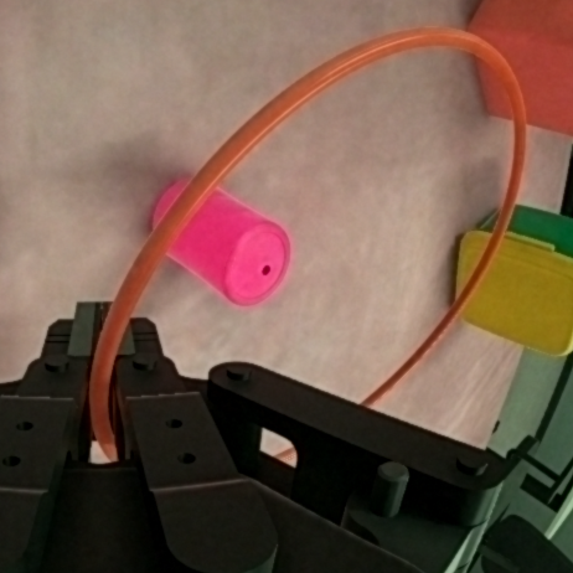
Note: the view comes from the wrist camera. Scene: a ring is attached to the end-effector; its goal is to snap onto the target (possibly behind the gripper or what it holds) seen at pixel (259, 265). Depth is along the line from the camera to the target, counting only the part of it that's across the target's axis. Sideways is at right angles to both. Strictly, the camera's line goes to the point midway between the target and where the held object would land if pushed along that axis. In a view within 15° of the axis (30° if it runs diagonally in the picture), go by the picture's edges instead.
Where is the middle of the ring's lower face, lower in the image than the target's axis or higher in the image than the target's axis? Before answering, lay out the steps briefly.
Leading end at [349, 300], target at [259, 265]
Gap along the axis ≈ 35.9 mm
Pushed straight on, it lands at [262, 253]
Its miss has a component of 12.2 px up in the image
Scale that way ≈ 3.3 px/mm
Offset = 12.2 / 3.3 = 3.7 mm
Answer: Higher

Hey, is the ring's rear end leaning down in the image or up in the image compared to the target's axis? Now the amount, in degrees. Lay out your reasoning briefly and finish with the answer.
Leading end at [349, 300]
10 mm back along its center line: [374, 325]
If it were straight, that would be at [378, 316]
The difference has a component of 9.6 px down in the image
At about 4.03 px/mm, that's 9.6 / 4.03 = 2.4 mm
Its rear end leans asin(2.4 / 10) = 14° that way, so its leading end points up in the image
Answer: Down, 14°

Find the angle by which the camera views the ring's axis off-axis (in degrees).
64°
